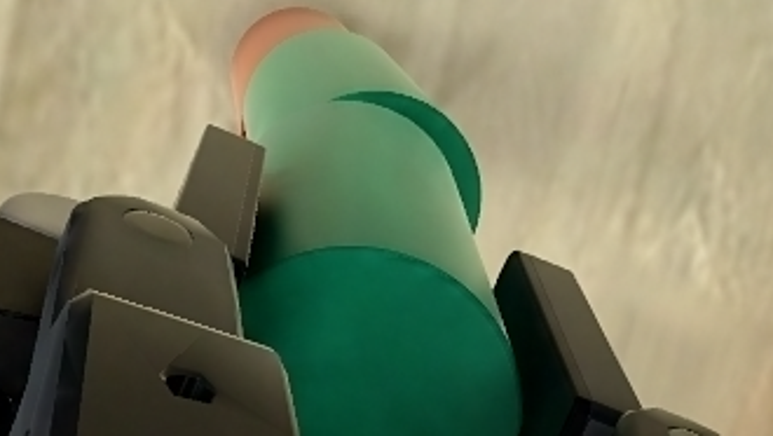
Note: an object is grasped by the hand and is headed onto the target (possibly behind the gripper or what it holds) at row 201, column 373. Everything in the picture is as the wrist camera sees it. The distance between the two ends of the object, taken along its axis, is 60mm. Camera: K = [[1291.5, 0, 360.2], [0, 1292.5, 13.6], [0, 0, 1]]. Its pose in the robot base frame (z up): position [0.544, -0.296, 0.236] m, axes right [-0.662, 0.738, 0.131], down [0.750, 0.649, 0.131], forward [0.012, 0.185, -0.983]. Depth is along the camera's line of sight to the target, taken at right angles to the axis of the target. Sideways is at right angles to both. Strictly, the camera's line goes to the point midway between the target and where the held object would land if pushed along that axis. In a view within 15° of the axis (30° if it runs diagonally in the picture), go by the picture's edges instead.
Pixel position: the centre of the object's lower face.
(344, 210)
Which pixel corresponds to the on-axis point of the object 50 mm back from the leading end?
(349, 368)
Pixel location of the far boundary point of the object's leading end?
(390, 309)
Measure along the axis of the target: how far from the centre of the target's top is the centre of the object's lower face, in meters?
0.0018 m
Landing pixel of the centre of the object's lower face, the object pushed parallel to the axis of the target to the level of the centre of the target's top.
(343, 206)
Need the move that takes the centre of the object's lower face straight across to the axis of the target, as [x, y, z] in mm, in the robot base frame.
[-3.1, 2.6, 0.0]
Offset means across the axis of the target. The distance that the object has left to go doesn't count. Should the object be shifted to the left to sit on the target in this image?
No
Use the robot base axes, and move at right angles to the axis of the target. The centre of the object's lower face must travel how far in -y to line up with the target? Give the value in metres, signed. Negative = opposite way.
-0.0026
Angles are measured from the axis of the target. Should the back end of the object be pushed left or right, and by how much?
Right, 6°
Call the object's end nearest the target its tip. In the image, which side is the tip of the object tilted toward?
Right
